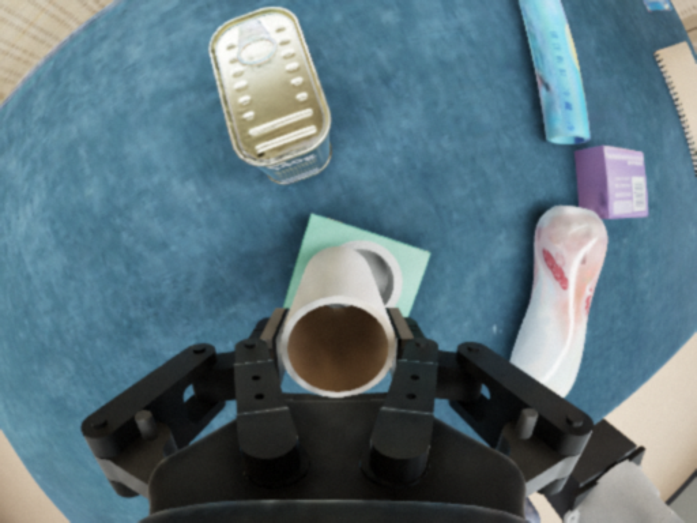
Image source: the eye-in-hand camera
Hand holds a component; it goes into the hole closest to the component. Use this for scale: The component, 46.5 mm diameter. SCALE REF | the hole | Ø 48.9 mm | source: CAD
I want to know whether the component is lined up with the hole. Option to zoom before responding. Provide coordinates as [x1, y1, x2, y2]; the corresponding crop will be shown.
[280, 200, 460, 380]
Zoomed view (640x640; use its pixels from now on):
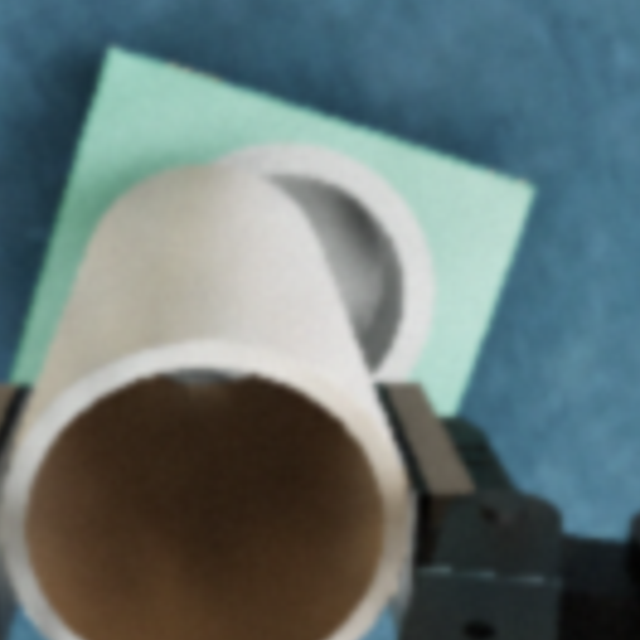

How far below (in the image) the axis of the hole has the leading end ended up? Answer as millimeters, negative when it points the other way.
-4

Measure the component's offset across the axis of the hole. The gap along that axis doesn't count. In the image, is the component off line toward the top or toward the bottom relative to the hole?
Toward the top

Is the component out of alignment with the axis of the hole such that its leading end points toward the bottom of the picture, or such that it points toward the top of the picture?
up

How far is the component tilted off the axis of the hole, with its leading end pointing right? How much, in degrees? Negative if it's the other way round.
1

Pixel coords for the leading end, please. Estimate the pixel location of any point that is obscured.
(203,285)

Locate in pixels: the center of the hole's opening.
(282,299)

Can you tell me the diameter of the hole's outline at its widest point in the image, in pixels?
249 px

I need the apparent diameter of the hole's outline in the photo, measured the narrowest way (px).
240 px

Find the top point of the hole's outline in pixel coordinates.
(283,174)

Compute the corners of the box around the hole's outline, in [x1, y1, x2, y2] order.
[159, 174, 403, 418]

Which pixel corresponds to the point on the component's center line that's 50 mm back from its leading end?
(204,383)

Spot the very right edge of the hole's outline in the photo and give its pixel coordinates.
(406,297)

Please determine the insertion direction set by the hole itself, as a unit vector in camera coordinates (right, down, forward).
[-0.06, -0.14, 0.99]

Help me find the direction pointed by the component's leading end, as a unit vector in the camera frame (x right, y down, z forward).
[-0.03, -0.23, 0.97]

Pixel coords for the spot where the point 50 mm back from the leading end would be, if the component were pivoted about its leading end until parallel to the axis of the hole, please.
(212,354)

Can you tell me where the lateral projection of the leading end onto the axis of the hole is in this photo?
(285,306)

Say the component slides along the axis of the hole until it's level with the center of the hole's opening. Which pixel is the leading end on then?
(203,279)

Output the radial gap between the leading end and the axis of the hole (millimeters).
16 mm
